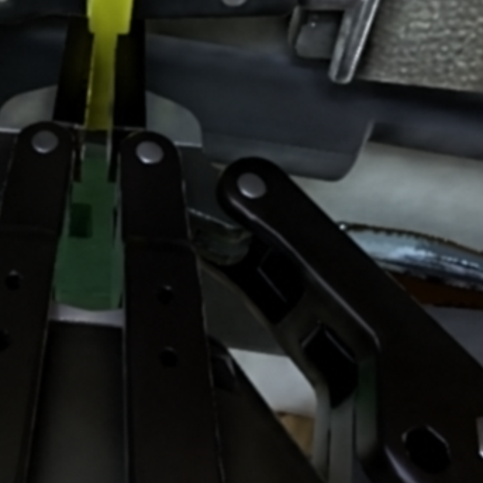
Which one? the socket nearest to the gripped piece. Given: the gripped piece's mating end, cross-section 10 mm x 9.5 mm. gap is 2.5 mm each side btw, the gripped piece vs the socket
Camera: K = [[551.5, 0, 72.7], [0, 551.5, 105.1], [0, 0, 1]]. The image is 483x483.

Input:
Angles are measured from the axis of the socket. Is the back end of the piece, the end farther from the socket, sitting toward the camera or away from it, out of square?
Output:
Toward the camera
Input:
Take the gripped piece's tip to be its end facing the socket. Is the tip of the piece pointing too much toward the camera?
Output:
No
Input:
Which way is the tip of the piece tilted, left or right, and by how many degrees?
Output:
Right, 5.9 degrees
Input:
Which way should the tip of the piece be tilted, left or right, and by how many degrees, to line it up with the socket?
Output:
Left, 5.9 degrees
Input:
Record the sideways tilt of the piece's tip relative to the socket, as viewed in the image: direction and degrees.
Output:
Right, 5.9°
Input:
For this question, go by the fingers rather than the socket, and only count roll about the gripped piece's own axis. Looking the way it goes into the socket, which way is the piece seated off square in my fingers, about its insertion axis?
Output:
Counterclockwise
